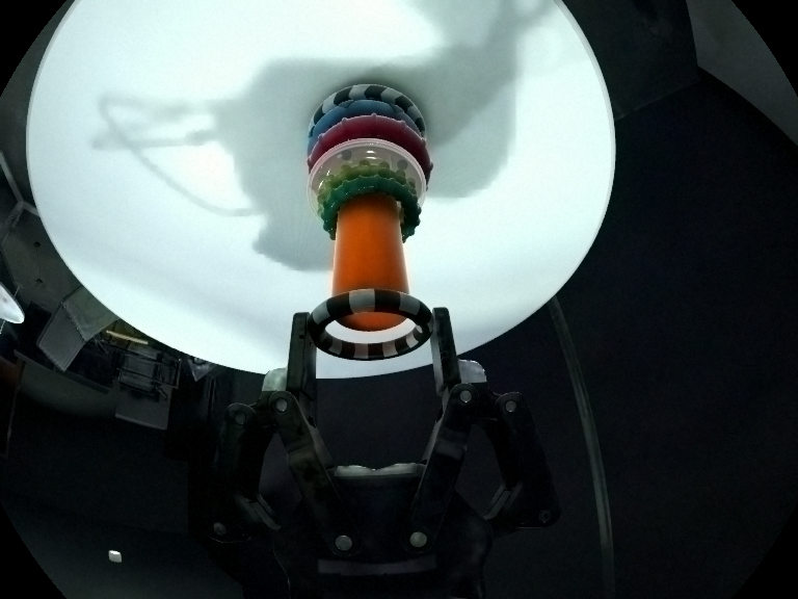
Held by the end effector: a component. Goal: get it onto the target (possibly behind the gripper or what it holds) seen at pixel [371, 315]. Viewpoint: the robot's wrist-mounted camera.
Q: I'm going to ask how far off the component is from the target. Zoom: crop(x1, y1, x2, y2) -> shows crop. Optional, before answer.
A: crop(290, 220, 460, 390)
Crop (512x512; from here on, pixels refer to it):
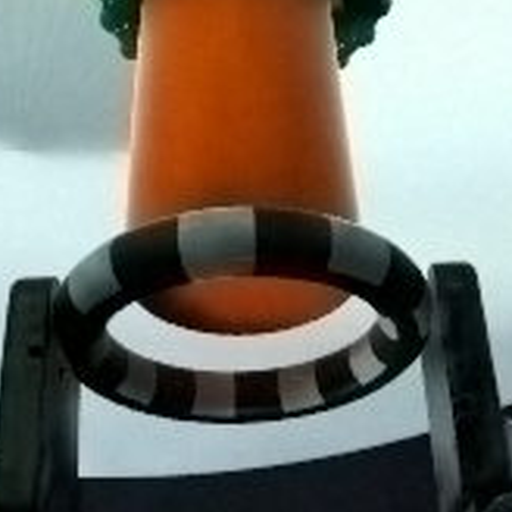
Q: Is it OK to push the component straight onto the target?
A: No. Move the component 2.9 mm away from the camera. Then push it straight on.
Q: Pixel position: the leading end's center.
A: [241, 304]
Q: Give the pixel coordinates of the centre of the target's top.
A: [244, 288]
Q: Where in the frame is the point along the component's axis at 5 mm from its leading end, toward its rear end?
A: [242, 332]
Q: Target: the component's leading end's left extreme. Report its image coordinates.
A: [63, 311]
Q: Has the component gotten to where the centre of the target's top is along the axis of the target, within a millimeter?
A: no
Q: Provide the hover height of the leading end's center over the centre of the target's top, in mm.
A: 4.6 mm
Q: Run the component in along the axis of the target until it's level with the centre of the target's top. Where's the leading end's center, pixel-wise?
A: [240, 279]
